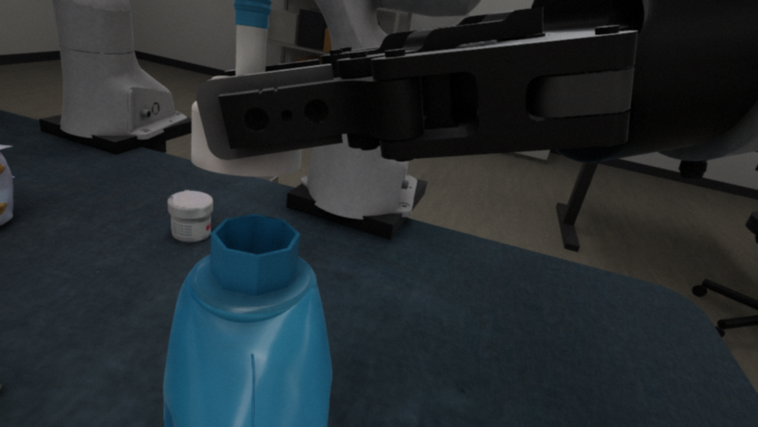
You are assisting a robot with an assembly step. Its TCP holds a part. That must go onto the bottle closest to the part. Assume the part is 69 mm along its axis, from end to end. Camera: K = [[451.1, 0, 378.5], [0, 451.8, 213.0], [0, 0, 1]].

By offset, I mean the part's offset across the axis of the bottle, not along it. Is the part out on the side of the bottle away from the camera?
Yes
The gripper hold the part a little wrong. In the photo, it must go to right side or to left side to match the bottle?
Right side
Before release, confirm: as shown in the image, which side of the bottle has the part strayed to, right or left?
Left
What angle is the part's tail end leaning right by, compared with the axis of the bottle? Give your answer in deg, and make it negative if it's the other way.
0
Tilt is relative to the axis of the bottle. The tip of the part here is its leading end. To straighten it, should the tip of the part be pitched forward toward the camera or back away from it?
The tip should be pitched back away from the camera.
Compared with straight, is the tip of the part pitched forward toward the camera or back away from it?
The tip is pitched forward toward the camera.
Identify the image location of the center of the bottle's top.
(256,233)
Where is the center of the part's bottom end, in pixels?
(247,162)
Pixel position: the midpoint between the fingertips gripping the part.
(234,108)
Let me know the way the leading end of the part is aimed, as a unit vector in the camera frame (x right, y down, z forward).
[-0.12, 0.94, 0.32]
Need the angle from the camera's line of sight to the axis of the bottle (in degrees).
60 degrees
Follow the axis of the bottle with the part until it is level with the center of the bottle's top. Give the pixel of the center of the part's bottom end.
(245,221)
